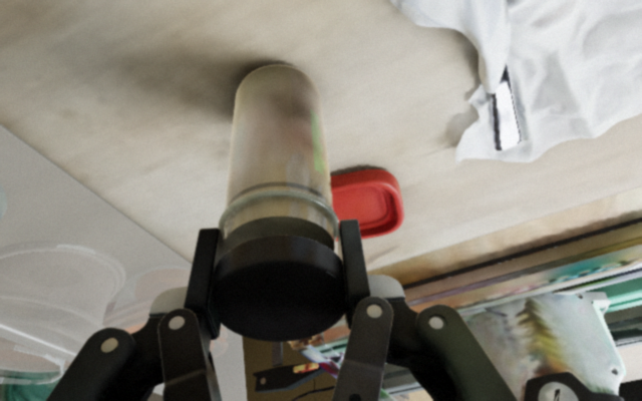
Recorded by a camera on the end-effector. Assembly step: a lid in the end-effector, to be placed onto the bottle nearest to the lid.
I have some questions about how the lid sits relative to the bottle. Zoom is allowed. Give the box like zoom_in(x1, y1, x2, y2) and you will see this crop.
zoom_in(190, 170, 390, 370)
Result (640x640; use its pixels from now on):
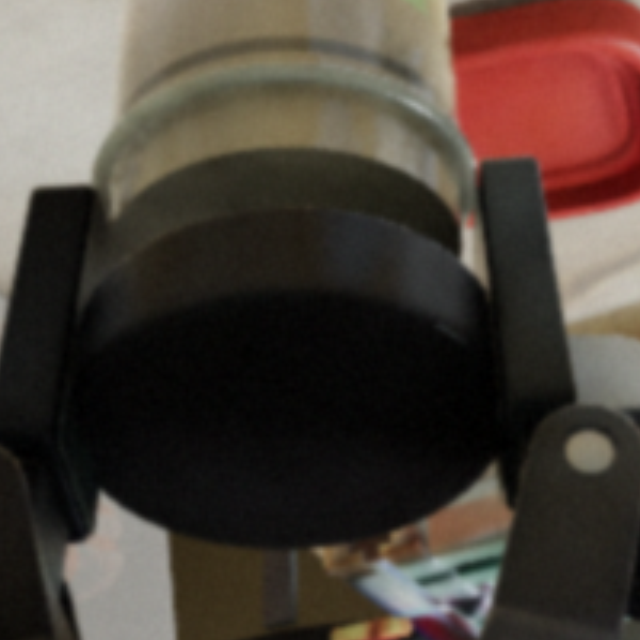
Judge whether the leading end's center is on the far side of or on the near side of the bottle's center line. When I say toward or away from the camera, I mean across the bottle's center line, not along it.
near side
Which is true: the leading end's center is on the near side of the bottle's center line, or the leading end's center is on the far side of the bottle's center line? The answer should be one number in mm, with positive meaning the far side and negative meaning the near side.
-2.9
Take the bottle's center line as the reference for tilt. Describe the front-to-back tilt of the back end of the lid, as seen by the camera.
Leaning toward the camera
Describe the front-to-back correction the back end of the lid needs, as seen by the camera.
Leaning away from the camera
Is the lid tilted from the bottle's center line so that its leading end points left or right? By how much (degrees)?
right, 1°
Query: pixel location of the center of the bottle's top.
(287, 257)
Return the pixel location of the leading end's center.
(291, 352)
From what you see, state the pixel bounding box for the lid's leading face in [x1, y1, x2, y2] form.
[76, 205, 500, 473]
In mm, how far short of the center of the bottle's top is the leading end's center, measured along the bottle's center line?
15.5 mm
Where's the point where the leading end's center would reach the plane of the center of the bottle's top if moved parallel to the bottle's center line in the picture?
(290, 244)
